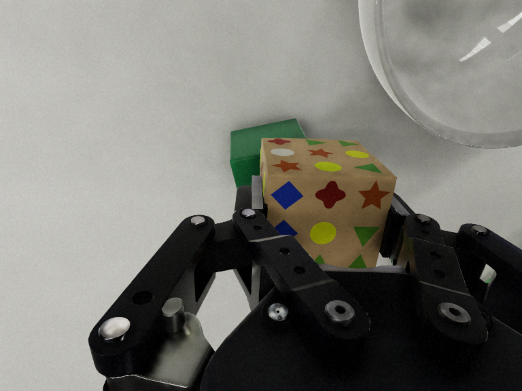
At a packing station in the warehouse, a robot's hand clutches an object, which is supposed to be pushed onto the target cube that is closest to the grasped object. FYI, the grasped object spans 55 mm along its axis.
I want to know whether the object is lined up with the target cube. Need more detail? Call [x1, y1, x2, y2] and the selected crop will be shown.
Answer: [170, 30, 440, 300]
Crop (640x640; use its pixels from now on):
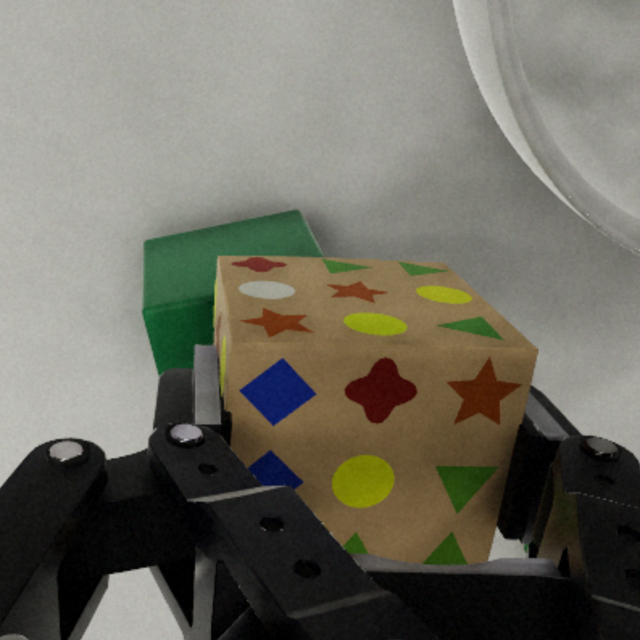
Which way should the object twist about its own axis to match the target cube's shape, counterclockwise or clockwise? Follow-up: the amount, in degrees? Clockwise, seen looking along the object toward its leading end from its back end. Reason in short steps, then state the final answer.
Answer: Across its leading end, its midline runs from (212, 357) to (427, 363)
Matched to the target cube, that would run from (214, 380) to (428, 340)
So it's rolled about 13° clockwise
Answer: counterclockwise, 13°
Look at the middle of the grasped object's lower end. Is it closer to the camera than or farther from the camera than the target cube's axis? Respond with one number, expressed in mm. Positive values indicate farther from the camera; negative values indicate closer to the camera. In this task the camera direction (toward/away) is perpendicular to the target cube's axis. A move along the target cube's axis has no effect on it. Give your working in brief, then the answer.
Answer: Leading end at (320, 360), target cube at (252, 374)
Gap along the axis ≈ 9.9 mm
Pushed straight on, it lands at (313, 341)
Its miss has a component of 13.2 px closer to the camera
Scale that way ≈ 3.28 px/mm
Offset = 13.2 / 3.28 = 4.0 mm
Answer: -4.0
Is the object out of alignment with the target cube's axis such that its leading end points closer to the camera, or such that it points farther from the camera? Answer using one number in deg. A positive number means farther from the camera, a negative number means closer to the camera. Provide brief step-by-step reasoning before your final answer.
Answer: If it were straight, the object would be seen about 32° from end-on
It's seen about 25° from end-on
Its back end leans 32 - 25 = 7° closer to the camera, so its leading end points farther from the camera
Answer: 7
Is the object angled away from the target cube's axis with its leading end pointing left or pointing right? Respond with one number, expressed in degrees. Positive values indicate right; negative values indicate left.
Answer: 1
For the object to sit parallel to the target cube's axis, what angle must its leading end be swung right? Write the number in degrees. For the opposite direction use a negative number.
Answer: -1
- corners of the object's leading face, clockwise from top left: (217, 252), (445, 260), (410, 455), (208, 450)
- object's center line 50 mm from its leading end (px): (360, 466)
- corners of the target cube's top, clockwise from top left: (139, 310), (334, 271), (352, 430), (180, 463)
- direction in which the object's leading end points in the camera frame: [-0.02, -0.44, 0.90]
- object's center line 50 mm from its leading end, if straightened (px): (370, 488)
